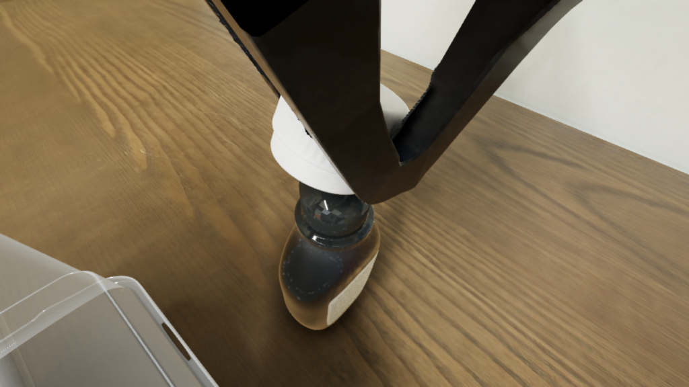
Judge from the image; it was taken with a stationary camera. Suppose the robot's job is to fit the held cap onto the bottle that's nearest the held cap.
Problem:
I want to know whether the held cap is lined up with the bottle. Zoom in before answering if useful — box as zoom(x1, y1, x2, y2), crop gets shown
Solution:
zoom(280, 100, 450, 270)
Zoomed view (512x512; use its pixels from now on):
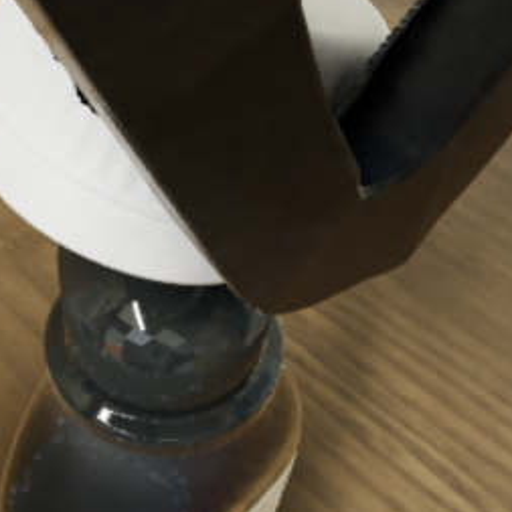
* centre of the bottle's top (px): x=170, y=255
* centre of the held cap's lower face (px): x=132, y=177
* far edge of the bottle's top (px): x=171, y=176
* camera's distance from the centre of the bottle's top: 8.4 cm
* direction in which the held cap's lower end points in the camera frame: [-0.39, 0.73, 0.57]
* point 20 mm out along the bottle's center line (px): x=180, y=106
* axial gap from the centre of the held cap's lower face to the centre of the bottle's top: 14.0 mm
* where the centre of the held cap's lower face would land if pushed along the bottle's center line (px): x=132, y=275
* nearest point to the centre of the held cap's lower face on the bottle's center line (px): x=177, y=157
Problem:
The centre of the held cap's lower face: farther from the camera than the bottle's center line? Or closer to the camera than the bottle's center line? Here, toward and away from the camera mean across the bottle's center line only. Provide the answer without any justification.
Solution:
closer
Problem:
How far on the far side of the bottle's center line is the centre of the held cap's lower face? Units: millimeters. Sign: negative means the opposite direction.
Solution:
-2.9
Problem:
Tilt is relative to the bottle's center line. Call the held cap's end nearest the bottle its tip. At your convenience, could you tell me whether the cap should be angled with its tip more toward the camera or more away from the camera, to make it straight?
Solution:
Away
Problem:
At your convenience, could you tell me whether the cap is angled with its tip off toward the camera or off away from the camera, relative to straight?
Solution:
Toward
